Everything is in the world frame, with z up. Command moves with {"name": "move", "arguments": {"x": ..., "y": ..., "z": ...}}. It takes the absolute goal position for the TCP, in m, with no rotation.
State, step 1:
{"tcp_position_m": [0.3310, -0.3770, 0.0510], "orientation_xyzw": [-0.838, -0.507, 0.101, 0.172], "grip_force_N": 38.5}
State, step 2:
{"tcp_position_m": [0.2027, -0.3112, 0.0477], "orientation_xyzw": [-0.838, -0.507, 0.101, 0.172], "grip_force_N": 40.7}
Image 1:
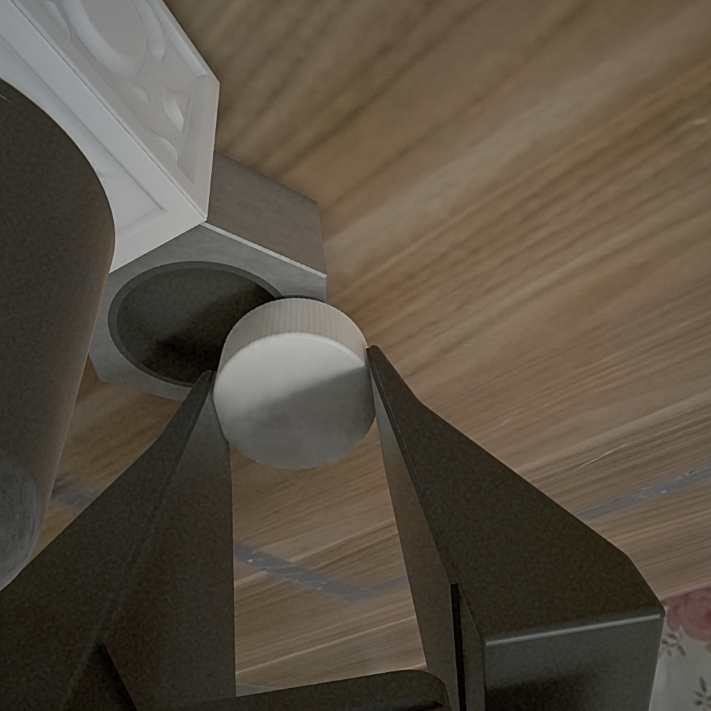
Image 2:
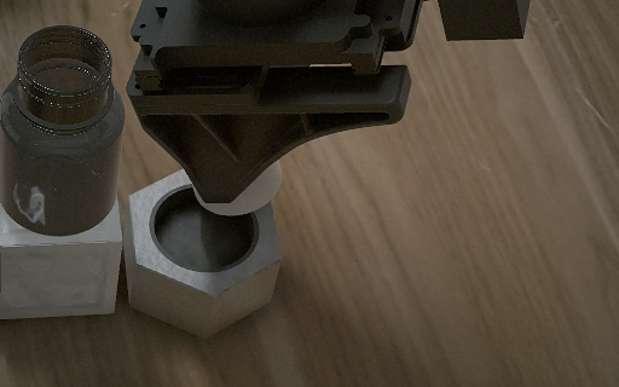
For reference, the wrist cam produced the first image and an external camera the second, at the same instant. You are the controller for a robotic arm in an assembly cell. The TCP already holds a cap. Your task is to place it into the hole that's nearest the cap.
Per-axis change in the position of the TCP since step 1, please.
[-0.1283, 0.0658, -0.0033]
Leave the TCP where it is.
{"name": "move", "arguments": {"x": 0.2027, "y": -0.3112, "z": 0.0477}}
